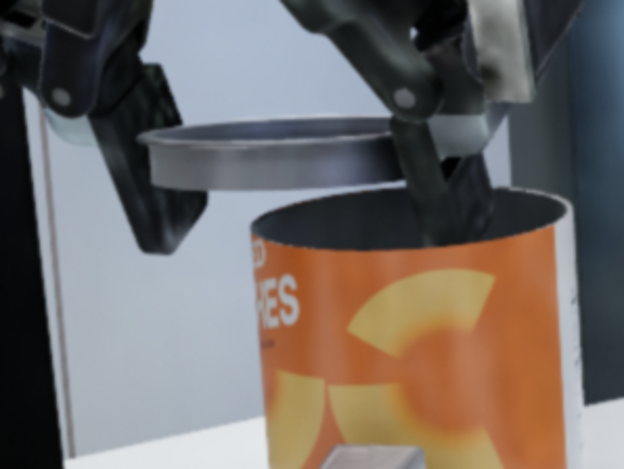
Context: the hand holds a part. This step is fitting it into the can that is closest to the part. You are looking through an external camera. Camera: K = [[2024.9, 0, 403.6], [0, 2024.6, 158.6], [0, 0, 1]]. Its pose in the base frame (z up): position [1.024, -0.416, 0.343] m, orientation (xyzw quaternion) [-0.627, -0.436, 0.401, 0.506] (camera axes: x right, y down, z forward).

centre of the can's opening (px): (411, 217)
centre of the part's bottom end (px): (297, 174)
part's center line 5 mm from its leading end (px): (296, 150)
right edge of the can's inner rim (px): (567, 206)
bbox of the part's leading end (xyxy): [152, 160, 442, 191]
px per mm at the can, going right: 5.0
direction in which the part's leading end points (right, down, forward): [0.04, 0.99, 0.09]
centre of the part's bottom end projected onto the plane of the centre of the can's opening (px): (299, 206)
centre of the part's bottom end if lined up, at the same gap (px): (409, 183)
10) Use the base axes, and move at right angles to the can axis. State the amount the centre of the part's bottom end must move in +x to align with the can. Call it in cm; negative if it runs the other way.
+2.5
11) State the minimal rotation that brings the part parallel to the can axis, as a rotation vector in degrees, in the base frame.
[2, 4, 0]
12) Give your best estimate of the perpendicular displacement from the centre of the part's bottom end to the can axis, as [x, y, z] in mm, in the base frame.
[24.5, 16.6, 0.0]
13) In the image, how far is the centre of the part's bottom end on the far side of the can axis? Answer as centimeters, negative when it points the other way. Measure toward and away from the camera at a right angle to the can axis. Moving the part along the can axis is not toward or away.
+1.9
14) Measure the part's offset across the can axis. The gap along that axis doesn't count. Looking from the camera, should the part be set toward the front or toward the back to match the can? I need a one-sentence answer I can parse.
It should be set toward the front.
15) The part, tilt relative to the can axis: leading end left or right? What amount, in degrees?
1.3° left
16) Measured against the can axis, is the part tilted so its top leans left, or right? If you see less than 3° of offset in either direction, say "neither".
neither
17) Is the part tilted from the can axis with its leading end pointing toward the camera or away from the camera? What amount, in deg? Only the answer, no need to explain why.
4.3° toward
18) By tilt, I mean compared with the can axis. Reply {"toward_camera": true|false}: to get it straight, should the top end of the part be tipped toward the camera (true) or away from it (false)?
{"toward_camera": true}
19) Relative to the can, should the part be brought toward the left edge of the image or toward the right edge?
It should be brought toward the right edge.
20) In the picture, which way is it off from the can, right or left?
left
